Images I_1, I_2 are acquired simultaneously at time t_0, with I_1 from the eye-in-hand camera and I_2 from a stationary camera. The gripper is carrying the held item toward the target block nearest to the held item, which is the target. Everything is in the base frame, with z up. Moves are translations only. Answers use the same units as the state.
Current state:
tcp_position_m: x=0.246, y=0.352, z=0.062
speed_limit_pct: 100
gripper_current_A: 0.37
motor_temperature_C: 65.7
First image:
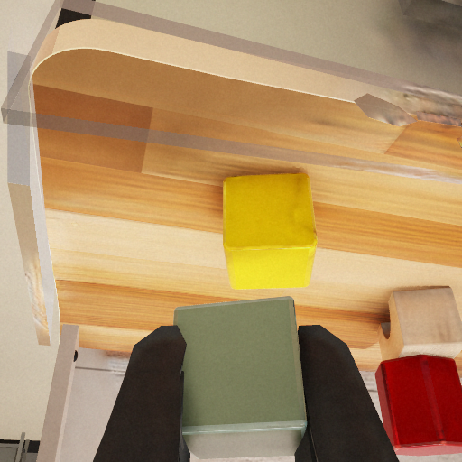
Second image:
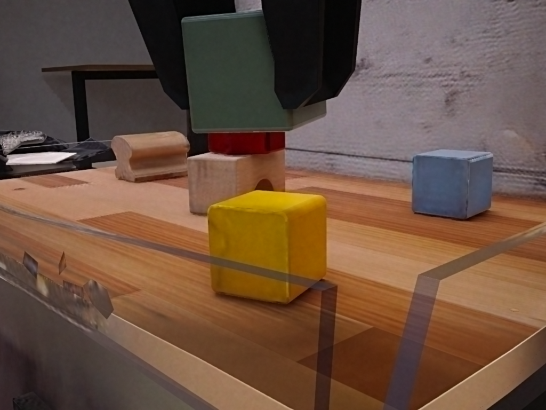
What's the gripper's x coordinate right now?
0.246
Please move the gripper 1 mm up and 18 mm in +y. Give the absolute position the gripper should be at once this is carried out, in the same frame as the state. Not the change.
x=0.246, y=0.370, z=0.063
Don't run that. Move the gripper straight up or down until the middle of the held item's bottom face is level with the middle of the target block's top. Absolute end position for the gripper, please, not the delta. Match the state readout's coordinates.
x=0.246, y=0.352, z=0.037
